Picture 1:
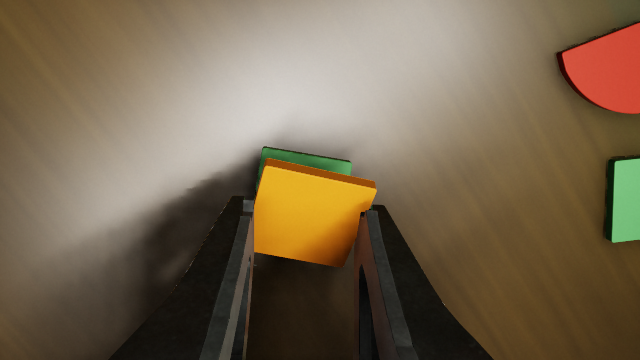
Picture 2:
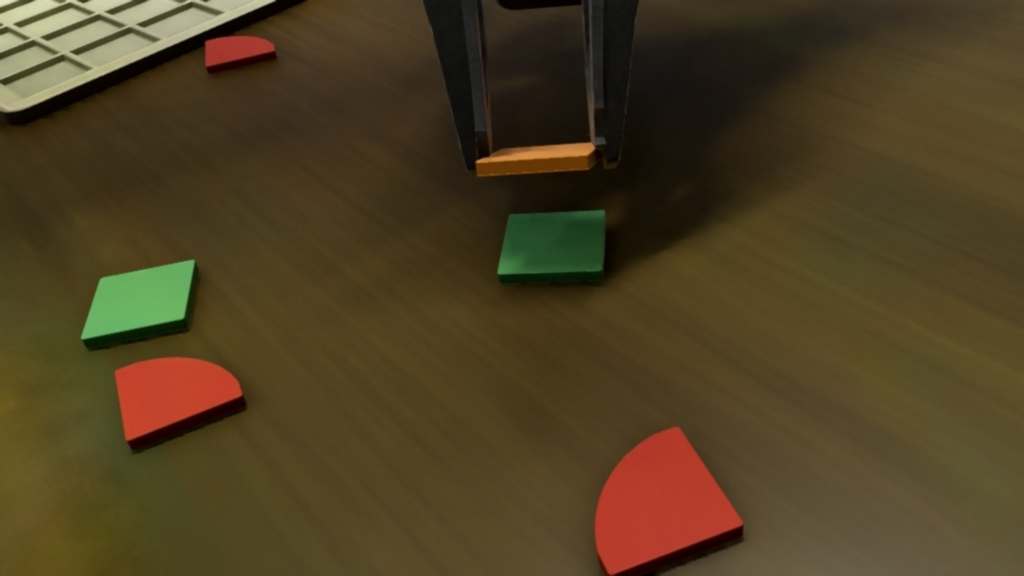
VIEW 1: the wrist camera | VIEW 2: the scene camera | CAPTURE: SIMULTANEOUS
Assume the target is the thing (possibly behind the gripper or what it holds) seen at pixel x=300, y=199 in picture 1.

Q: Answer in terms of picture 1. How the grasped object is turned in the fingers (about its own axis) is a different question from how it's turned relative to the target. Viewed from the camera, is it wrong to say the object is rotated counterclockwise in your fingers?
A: Yes
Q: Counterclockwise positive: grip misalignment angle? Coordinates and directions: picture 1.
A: -12°
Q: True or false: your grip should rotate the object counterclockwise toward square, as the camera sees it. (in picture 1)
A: True
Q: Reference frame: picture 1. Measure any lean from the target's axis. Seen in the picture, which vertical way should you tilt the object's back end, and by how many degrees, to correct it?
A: Up, 24°
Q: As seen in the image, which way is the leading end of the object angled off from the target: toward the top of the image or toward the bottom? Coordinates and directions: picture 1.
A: top
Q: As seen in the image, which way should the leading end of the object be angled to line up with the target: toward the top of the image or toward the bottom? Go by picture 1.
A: bottom
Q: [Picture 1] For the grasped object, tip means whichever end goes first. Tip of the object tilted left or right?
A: Right
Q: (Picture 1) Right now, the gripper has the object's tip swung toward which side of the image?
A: Right
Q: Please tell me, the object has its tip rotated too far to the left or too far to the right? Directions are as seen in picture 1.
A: Too far to the right.
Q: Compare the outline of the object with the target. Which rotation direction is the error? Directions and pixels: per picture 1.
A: Clockwise
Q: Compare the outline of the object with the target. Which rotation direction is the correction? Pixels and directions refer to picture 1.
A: Counterclockwise
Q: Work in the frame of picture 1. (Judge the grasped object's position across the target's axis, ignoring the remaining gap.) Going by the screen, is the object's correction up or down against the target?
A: The correction is down on the screen.
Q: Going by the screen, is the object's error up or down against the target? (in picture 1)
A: The error is up on the screen.
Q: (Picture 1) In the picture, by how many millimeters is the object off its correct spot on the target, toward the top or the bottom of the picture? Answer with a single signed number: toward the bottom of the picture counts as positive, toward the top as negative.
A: -3.0 mm
